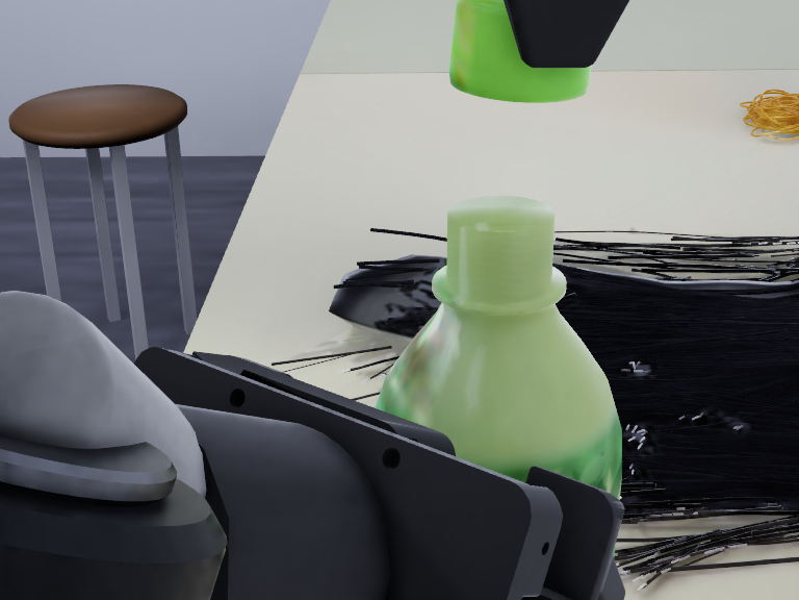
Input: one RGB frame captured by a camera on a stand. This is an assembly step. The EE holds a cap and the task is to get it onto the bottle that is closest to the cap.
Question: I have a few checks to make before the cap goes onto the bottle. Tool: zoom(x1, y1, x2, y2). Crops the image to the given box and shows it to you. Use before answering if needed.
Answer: zoom(410, 20, 680, 290)
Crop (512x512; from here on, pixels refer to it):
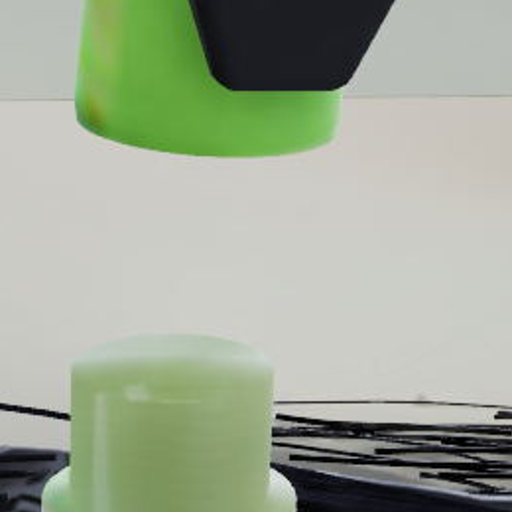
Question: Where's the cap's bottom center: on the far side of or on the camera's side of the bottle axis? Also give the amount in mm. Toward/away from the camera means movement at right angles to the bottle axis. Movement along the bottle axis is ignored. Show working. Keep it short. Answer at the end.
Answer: Bottom at [205, 123], bottle at [172, 367]
Gap along the axis ≈ 29.3 mm
Pushed straight on, it lands at [199, 365]
Its miss has a component of 2.7 px away from the camera
Scale that way ≈ 3.06 px/mm
Offset = 2.7 / 3.06 = 0.9 mm
So: far side, 0.9 mm
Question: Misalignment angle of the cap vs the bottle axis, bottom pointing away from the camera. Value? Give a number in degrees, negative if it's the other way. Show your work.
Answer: If it were straight, the cap would be seen about 75° from end-on
It's seen about 76° from end-on
Its tail end leans 76 - 75 = 1° away from the camera, so its bottom points towards the camera
So: -1
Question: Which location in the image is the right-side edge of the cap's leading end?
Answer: [337, 132]
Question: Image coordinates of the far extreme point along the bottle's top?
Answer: [173, 331]
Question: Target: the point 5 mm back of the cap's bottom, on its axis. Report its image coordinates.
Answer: [209, 80]
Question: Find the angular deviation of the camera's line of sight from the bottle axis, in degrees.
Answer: 69 degrees
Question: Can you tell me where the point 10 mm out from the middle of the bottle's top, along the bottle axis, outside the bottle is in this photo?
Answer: [173, 287]
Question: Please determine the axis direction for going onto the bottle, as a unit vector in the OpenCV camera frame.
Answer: [0.02, 0.90, 0.43]
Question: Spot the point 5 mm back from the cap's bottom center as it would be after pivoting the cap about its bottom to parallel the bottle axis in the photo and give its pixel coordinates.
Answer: [206, 80]
